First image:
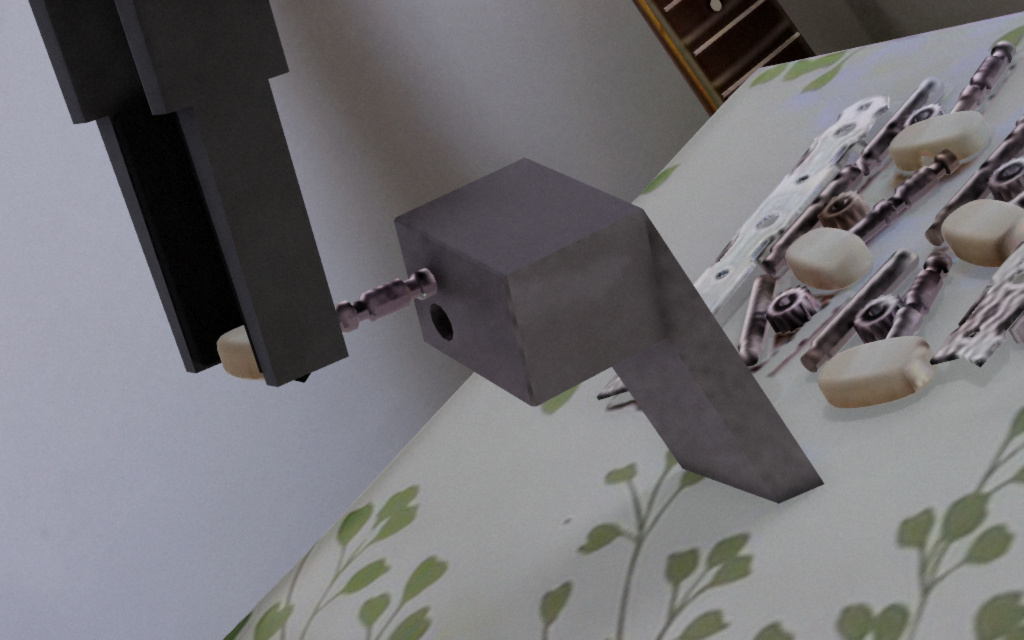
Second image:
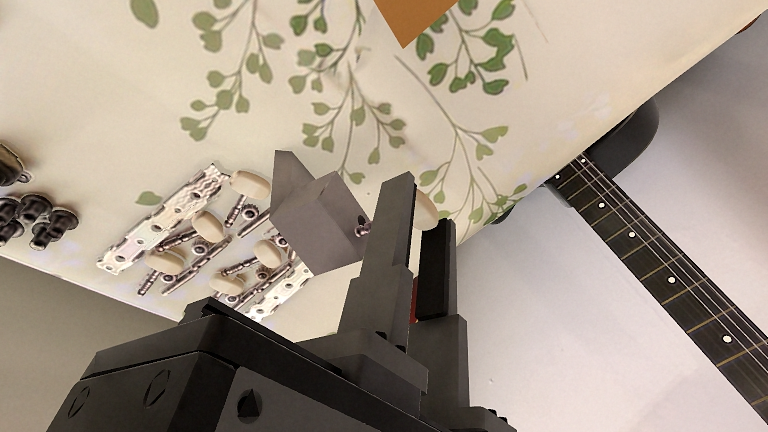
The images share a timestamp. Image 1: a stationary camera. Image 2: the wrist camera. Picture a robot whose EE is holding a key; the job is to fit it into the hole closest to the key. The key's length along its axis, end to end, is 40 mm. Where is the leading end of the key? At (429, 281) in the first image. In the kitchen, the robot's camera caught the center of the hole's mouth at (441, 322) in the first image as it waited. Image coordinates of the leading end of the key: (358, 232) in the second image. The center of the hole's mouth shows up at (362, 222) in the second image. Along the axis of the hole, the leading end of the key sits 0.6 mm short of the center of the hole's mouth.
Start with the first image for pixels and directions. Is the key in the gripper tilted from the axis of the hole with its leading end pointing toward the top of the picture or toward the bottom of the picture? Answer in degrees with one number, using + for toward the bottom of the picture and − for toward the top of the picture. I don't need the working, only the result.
2
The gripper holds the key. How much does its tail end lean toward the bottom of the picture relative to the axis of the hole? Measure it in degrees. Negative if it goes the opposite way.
-2
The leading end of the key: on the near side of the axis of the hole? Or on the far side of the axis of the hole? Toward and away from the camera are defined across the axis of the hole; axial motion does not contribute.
near side
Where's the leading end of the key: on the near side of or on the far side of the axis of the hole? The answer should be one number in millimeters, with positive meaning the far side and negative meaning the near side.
-4.5
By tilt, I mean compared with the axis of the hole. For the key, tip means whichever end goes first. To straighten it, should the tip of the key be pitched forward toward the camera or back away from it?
The tip should be pitched forward toward the camera.
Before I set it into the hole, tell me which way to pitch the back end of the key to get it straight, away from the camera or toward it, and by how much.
Away from the camera by 4°
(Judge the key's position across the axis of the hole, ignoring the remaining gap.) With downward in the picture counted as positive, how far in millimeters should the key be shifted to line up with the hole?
+7.4 mm
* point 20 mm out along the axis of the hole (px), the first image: (345, 369)
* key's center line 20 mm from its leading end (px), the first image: (332, 322)
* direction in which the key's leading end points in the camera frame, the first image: [0.80, -0.36, 0.47]
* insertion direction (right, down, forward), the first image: [0.81, -0.41, 0.41]
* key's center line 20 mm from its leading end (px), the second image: (393, 218)
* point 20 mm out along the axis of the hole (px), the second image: (397, 208)
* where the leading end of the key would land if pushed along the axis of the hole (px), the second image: (357, 232)
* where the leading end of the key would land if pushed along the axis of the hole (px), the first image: (431, 280)
